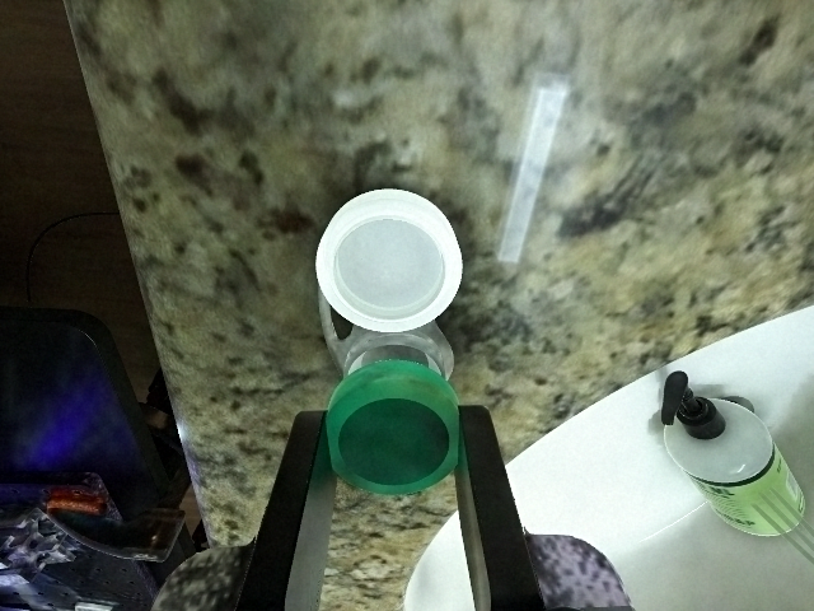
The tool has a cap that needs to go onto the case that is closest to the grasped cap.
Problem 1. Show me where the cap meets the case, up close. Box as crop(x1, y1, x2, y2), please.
crop(250, 280, 480, 510)
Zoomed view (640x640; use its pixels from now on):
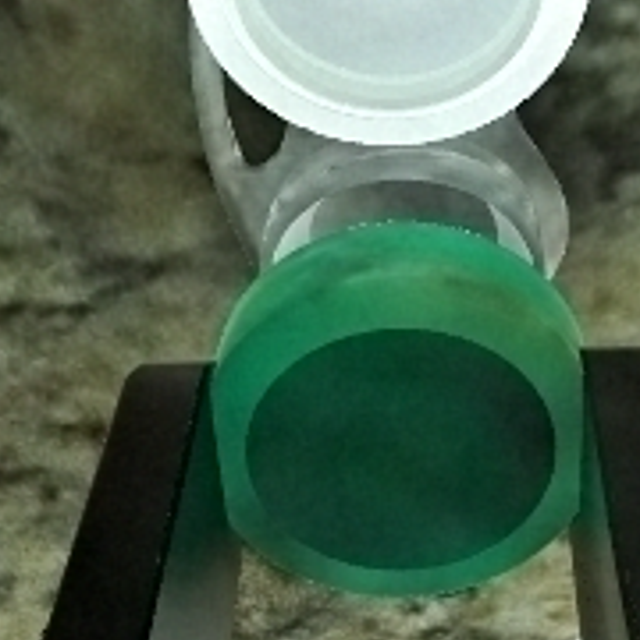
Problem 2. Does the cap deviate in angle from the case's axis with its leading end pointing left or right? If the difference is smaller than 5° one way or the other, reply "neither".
neither
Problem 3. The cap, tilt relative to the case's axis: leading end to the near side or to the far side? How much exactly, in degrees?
far side, 8.4°
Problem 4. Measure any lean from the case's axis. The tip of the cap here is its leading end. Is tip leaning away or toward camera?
away
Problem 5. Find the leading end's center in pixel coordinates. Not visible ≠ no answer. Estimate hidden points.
x=402, y=378
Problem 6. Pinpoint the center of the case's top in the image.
x=402, y=285
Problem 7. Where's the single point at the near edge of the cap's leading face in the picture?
x=405, y=219
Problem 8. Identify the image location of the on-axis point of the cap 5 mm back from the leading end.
x=401, y=419
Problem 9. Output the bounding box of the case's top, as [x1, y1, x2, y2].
[258, 170, 547, 386]
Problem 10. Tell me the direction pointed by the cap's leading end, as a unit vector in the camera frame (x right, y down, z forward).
[-0.03, -0.38, 0.92]
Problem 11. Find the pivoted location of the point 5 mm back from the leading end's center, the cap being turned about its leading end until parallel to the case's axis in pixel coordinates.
x=401, y=426
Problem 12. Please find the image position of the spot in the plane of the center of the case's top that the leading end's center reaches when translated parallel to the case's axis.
x=404, y=284
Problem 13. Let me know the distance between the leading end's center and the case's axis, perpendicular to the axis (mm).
0 mm
